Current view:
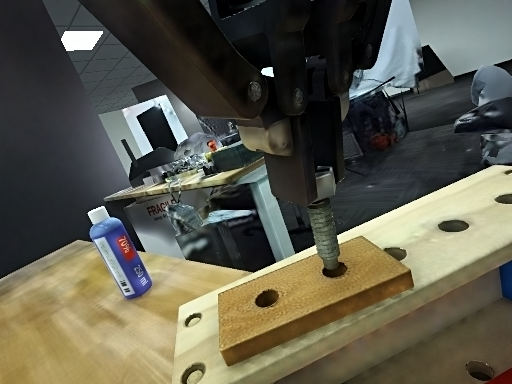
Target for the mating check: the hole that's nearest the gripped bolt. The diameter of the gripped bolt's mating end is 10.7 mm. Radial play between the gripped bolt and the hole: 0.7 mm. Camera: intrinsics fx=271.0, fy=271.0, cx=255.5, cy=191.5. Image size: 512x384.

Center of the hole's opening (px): (334, 269)
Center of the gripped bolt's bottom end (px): (331, 265)
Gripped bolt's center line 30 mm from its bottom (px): (320, 213)
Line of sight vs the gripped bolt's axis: 51.6°
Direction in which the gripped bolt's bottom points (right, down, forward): [0.27, 0.90, 0.35]
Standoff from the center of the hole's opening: 1.5 mm
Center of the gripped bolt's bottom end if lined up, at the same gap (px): (333, 266)

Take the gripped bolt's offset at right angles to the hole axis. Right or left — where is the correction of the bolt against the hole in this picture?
Right

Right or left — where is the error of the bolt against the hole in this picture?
Left

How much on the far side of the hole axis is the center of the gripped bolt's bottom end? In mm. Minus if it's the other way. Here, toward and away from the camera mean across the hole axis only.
1.7

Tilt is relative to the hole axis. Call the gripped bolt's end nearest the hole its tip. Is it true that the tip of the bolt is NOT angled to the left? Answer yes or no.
no

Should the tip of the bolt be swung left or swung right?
It should be swung right.

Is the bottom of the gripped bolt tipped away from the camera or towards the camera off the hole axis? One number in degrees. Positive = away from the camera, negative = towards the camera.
5.1

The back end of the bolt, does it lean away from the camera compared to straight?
No
